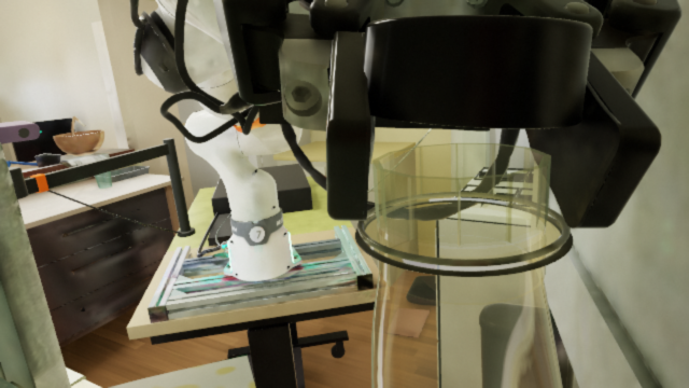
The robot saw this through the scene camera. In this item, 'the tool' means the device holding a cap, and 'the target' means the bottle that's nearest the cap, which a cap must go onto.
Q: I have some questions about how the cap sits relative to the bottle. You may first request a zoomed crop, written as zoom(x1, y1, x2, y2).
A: zoom(270, 0, 610, 340)
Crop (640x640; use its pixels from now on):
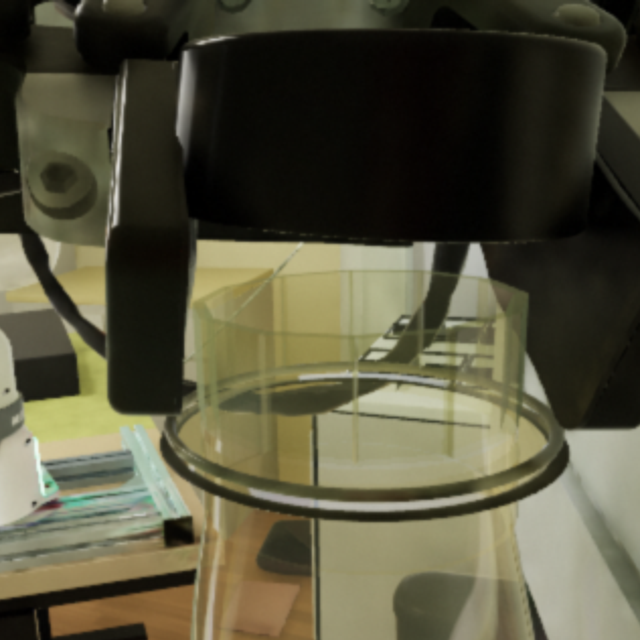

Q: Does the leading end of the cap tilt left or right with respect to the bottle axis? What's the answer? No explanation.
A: left

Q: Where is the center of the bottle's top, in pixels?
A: x=351, y=297

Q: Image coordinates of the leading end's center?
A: x=363, y=215

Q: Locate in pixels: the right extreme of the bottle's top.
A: x=526, y=293

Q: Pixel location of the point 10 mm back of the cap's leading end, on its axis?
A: x=373, y=113

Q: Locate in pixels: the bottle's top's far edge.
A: x=352, y=269

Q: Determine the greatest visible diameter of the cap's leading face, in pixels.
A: 418

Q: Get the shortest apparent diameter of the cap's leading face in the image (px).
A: 45

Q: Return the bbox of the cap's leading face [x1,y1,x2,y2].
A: [165, 195, 583, 246]

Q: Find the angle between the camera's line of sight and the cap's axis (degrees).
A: 84

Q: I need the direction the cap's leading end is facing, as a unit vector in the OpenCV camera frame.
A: [-0.02, 0.96, 0.29]

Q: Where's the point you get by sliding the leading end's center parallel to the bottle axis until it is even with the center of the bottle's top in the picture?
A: x=363, y=300

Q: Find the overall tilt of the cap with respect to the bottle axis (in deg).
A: 6
